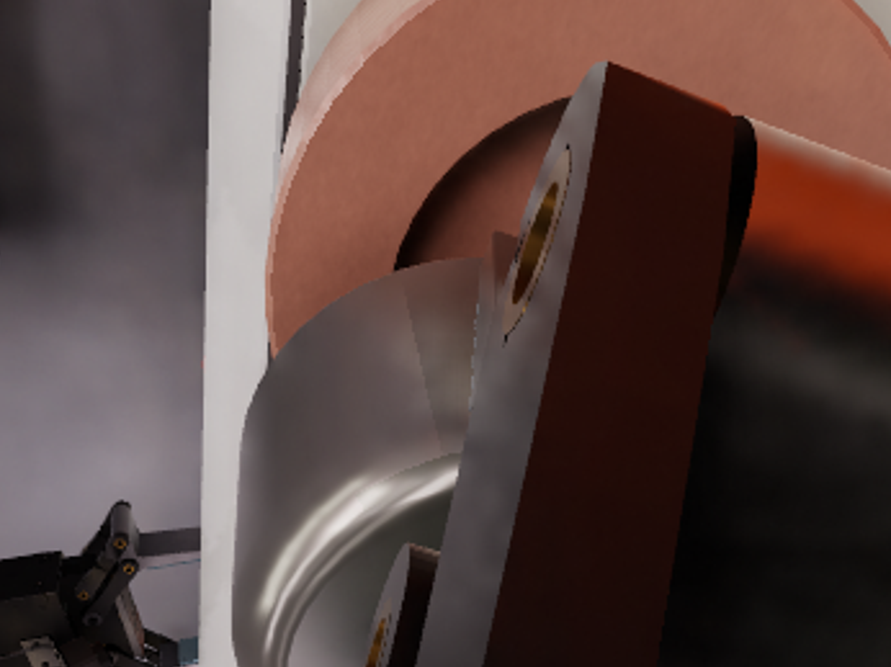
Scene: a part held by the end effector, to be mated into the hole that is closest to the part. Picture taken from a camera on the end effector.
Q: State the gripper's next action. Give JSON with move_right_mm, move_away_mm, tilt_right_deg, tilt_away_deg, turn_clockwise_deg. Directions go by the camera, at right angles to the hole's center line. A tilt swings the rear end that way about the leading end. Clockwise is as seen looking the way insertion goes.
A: {"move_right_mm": 25.8, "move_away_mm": -6.7, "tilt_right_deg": -3, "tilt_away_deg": -1, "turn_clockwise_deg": 0}
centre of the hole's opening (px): (597, 316)
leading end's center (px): (460, 462)
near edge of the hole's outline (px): (549, 102)
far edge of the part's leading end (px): (514, 603)
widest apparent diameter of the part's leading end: 436 px
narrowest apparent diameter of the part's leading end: 351 px
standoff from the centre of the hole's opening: 17 mm
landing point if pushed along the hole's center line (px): (450, 402)
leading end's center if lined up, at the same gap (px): (622, 371)
